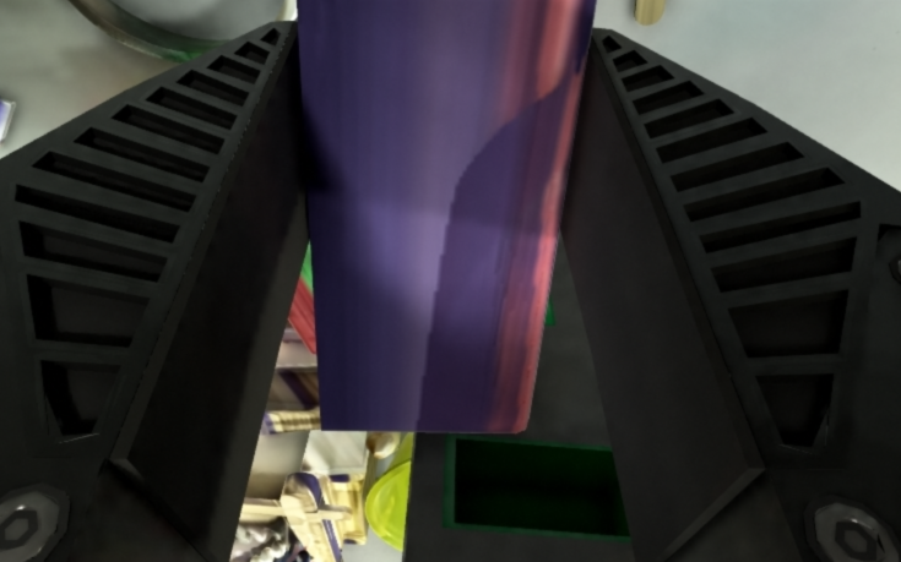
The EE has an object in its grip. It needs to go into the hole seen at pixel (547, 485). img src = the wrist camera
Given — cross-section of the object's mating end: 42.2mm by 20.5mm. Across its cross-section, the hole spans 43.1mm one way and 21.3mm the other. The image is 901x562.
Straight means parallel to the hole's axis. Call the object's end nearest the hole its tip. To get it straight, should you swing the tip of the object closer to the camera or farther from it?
farther
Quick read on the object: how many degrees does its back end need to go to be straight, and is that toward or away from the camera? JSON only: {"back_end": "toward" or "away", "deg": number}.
{"back_end": "toward", "deg": 7}
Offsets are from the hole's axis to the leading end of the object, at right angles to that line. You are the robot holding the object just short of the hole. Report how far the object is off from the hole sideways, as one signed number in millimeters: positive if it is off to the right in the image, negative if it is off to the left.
-30.7 mm
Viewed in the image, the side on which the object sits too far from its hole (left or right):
Left
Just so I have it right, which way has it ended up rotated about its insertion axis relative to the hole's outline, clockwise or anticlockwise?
Anticlockwise
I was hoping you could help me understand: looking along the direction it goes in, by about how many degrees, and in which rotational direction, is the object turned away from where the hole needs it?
5° counterclockwise
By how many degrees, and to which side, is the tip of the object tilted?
3° to the right
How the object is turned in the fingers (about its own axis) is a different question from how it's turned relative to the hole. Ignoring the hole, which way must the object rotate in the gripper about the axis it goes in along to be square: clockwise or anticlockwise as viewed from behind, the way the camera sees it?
clockwise
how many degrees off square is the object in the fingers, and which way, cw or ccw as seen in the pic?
3° ccw
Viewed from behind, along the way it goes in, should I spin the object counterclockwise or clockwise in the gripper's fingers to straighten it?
clockwise
